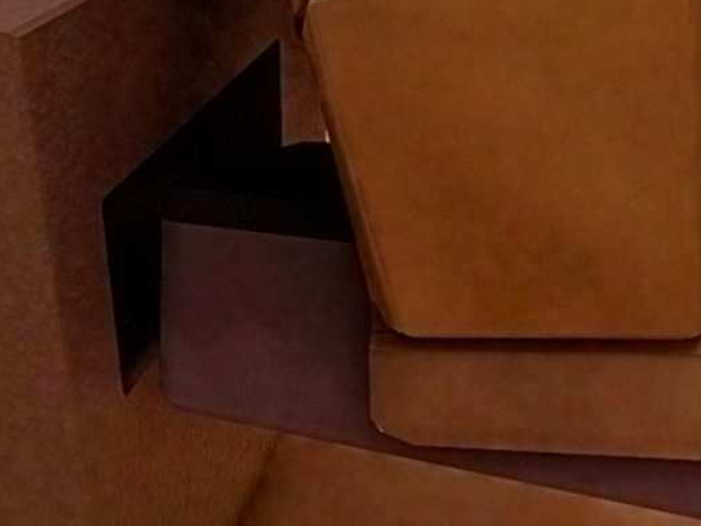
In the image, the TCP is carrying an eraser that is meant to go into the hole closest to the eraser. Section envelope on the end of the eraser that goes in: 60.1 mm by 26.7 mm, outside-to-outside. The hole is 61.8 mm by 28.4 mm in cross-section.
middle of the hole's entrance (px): (212, 192)
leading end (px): (234, 248)
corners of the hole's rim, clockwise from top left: (100, 200), (279, 37), (283, 187), (123, 400)
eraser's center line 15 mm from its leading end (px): (335, 260)
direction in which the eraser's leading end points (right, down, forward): [-0.92, -0.06, 0.39]
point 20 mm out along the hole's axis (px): (345, 211)
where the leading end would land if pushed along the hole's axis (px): (208, 244)
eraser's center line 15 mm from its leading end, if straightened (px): (334, 265)
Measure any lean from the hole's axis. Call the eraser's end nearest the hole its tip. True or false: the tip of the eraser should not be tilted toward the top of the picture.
False
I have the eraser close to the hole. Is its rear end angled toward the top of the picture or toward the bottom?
Top
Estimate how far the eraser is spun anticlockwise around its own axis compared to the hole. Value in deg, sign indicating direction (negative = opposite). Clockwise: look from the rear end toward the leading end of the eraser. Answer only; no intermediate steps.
-18
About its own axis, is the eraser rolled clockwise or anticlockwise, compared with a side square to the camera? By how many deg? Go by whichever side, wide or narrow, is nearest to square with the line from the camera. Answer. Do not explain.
anticlockwise, 14°
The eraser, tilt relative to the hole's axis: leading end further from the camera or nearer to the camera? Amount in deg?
0°
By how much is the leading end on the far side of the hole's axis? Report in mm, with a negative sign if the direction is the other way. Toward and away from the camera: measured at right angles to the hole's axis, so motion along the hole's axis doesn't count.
1.6
